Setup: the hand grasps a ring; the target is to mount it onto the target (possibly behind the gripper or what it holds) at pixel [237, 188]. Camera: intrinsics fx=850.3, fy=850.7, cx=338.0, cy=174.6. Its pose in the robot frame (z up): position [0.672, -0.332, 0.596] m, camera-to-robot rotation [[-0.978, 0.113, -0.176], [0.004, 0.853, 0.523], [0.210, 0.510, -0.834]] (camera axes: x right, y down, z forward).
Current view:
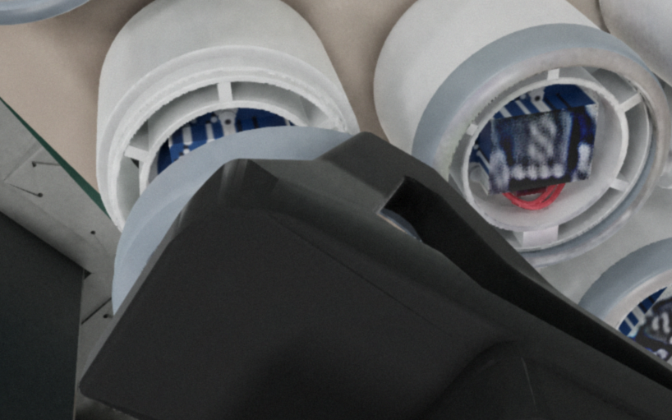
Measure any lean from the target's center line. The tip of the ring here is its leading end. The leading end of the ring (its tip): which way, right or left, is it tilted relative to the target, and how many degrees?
Right, 10°
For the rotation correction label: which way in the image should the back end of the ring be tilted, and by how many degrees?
Right, 10°
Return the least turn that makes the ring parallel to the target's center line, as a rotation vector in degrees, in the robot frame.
[-1, -11, 0]
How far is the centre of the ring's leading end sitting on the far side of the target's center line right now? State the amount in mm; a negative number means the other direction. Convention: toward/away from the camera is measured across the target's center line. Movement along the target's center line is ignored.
-2.8
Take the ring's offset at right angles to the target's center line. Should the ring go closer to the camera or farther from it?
Farther
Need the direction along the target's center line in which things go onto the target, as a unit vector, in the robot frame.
[0.00, 0.00, -1.00]
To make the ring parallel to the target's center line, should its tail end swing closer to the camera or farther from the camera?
Farther
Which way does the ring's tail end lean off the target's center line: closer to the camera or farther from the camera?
Closer
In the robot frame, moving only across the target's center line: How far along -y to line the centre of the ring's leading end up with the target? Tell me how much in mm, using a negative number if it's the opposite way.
-3.7
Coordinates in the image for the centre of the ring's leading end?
(293,279)
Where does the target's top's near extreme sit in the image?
(209,78)
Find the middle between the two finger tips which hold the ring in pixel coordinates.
(301,293)
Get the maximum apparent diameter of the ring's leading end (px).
348 px
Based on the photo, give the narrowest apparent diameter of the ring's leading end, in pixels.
280 px
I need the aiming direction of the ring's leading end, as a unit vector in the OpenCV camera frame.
[-0.02, -0.50, 0.86]
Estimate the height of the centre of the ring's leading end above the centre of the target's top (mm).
37.4 mm
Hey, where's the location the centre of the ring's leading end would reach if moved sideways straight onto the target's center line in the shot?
(261,301)
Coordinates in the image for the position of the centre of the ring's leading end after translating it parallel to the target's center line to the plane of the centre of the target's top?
(263,170)
